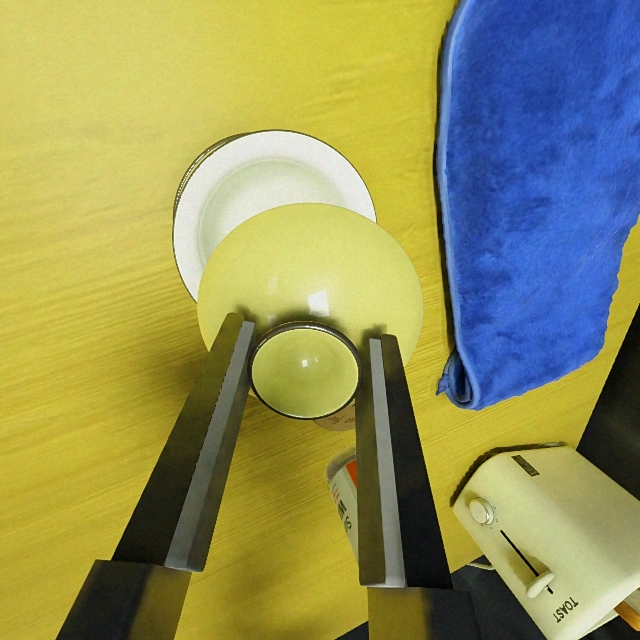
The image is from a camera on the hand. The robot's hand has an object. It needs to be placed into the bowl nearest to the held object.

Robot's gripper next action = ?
Tilt the object's back end 20° right and 3° down in the image, pivoting on its leading end. Move the object 2.4 mm right and 13.9 mm up in the image. Then guide it straight in.
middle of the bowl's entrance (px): (286, 251)
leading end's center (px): (310, 321)
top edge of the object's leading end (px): (308, 202)
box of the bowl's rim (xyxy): [178, 138, 373, 336]
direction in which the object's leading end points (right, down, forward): [0.01, -0.41, 0.91]
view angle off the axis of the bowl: 19°
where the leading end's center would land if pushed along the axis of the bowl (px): (283, 281)
